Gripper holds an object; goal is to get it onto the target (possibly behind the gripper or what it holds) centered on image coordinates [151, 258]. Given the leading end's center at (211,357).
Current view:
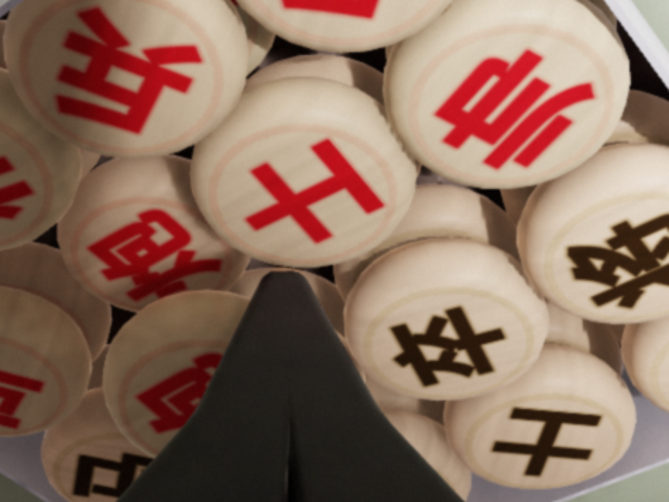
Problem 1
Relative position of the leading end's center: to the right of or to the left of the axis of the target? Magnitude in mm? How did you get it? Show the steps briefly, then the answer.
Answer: Leading end at (211,357), target at (151,258)
Gap along the axis ≈ 8.7 mm
Pushed straight on, it lands at (216,305)
Its miss has a component of 70.8 px right
Scale that way ≈ 7.32 px/mm
Offset = 70.8 / 7.32 = 9.7 mm
=> 9.7 mm right
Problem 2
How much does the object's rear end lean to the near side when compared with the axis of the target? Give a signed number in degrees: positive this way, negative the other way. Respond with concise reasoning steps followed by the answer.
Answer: If it were straight, the object would be seen about 53° from end-on
It's seen about 46° from end-on
Its rear end leans 53 - 46 = 7° to the near side, so its leading end points to the far side
=> 7
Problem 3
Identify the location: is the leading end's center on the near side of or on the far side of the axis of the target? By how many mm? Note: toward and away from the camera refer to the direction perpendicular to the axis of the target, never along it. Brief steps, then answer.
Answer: Leading end at (211,357), target at (151,258)
Gap along the axis ≈ 8.7 mm
Pushed straight on, it lands at (216,305)
Its miss has a component of 38.3 px to the far side
Scale that way ≈ 5.04 px/mm
Offset = 38.3 / 5.04 = 7.6 mm
=> 7.6 mm to the far side
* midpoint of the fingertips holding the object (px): (282,313)
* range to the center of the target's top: 13.5 cm
